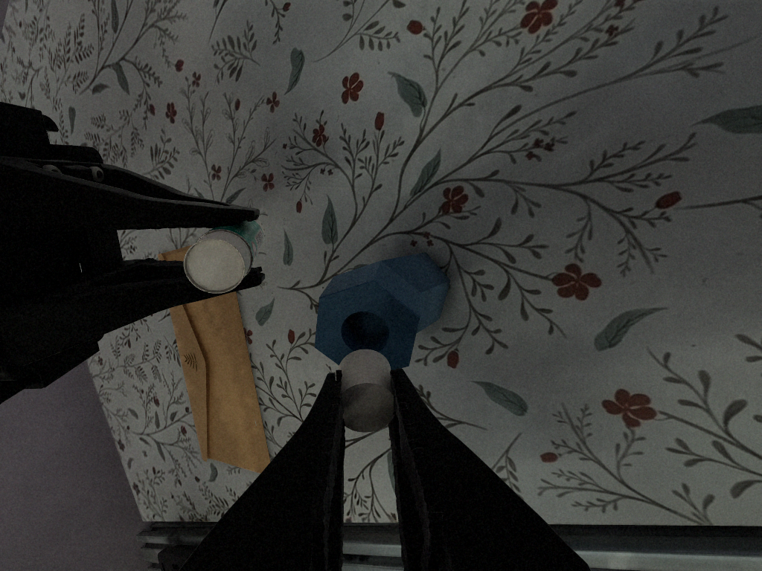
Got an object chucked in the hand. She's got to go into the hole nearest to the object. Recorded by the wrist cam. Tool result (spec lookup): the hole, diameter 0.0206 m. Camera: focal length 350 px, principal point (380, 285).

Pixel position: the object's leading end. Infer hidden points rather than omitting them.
(364, 371)

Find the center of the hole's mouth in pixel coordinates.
(365, 333)

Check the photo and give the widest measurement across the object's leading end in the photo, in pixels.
53 px

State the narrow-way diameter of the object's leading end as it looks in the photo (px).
45 px

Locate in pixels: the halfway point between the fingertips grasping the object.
(366, 387)

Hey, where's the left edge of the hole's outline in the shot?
(341, 326)

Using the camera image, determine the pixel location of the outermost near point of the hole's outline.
(370, 312)

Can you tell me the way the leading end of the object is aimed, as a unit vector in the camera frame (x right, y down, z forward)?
[-0.07, -0.35, 0.94]

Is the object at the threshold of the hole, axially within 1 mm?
No

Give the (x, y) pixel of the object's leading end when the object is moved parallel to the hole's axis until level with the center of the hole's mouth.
(371, 344)

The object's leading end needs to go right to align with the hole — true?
No

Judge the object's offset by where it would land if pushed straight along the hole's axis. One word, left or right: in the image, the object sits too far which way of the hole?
right

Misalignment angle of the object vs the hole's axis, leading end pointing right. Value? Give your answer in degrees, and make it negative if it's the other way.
-10

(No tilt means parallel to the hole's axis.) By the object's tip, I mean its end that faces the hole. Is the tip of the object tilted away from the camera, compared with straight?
Yes

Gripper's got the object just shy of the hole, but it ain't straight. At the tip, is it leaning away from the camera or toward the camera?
Away

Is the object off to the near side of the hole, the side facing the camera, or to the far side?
far

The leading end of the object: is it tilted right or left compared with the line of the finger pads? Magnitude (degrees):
0°
